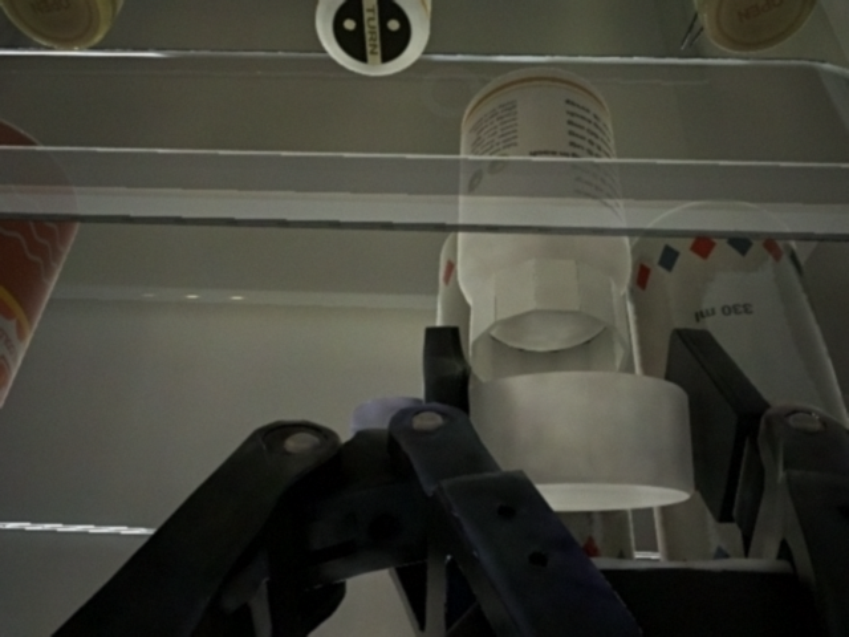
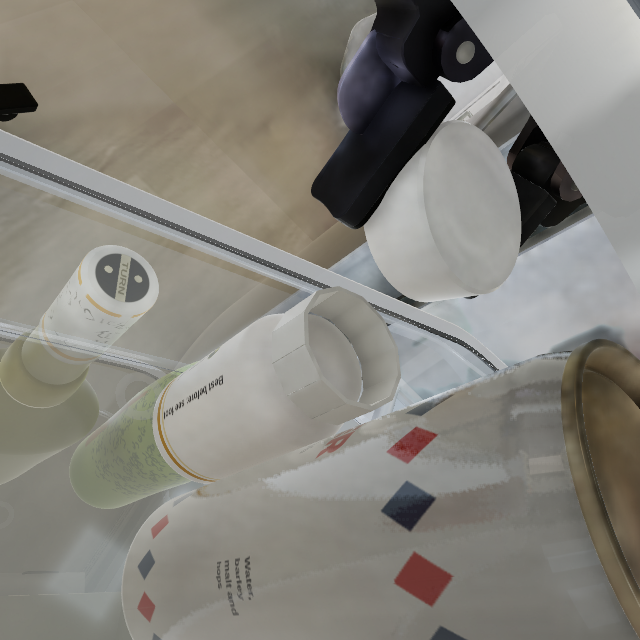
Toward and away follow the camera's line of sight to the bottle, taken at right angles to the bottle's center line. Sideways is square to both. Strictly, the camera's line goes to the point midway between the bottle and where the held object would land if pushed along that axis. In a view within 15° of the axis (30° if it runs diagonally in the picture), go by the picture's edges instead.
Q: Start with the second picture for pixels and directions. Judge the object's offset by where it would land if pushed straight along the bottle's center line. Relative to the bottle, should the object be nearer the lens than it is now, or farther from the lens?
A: Nearer
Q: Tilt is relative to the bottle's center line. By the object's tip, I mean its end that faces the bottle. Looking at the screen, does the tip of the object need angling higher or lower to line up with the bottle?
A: Lower
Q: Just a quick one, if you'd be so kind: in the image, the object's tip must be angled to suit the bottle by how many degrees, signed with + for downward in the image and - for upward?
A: +16°
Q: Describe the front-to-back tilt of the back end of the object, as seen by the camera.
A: Leaning toward the camera
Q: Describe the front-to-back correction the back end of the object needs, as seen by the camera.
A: Leaning away from the camera
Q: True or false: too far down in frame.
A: False
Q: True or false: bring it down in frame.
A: True
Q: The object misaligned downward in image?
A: No
